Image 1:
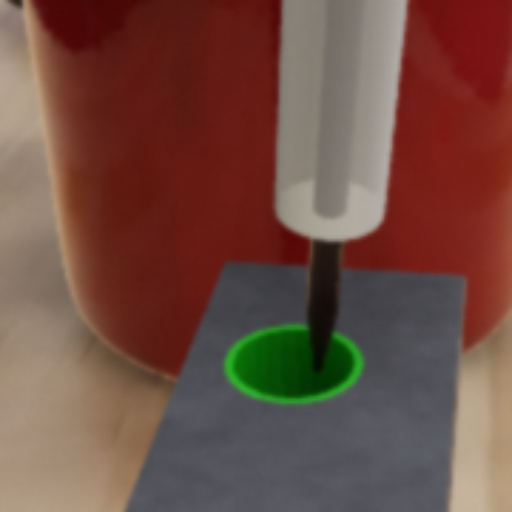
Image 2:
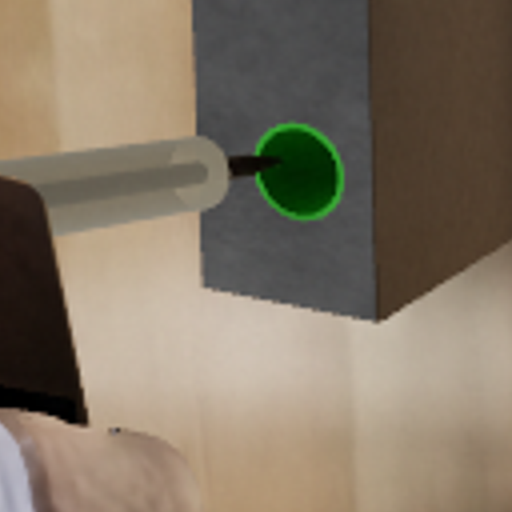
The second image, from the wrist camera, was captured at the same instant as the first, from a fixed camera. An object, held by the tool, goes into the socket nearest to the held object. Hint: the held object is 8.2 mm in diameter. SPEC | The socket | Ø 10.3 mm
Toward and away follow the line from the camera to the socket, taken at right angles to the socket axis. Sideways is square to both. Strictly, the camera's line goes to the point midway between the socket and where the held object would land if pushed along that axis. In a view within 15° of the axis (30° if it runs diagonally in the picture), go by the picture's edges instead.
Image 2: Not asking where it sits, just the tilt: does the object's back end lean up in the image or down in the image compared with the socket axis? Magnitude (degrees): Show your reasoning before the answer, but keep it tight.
Leading end at (279, 160)
30 mm back along its center line: (118, 184)
If it were straight, that would be at (138, 218)
The difference has a component of 38.4 px up in the image
At about 9.75 px/mm, that's 38.4 / 9.75 = 3.9 mm
Its back end leans asin(3.9 / 30) = 7° that way, so its leading end points down in the image
=> 7° up
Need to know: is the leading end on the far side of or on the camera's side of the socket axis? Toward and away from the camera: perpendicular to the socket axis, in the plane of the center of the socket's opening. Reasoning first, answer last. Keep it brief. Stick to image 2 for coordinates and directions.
Image 2: leading end at (279, 160), socket at (297, 171)
Image 1: leading end at (317, 370), socket at (293, 362)
Let g be the gap along the axis, d the offset away from image 2's camera, and s the offset downward in image 2
s ≈ -2.0 mm
In image 2 it looks 1.3 mm out along the axis: 0.52 g + 0.86 d + 0.01 s = 1.3
In image 1 it looks -0.7 mm out along the axis: 0.83 g + 0.16 d + 0.54 s = -0.7
Solving: g = 0.2 mm, d = 1.4 mm
=> far side
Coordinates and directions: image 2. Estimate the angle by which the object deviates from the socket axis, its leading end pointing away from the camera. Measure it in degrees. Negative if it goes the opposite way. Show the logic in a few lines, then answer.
If it were straight, the object would be seen about 32° from end-on
It's seen about 34° from end-on
Its back end leans 34 - 32 = 2° away from the camera, so its leading end points towards the camera
=> -2
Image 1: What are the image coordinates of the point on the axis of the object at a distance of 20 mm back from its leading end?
(333, 162)
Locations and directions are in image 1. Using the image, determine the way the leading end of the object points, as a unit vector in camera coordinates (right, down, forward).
[-0.05, 0.74, 0.67]
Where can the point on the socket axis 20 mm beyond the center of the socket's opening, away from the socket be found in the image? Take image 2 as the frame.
(208, 209)
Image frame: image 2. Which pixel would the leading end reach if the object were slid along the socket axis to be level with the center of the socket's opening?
(280, 160)
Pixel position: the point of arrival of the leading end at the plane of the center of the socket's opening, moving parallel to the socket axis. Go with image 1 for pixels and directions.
(317, 372)
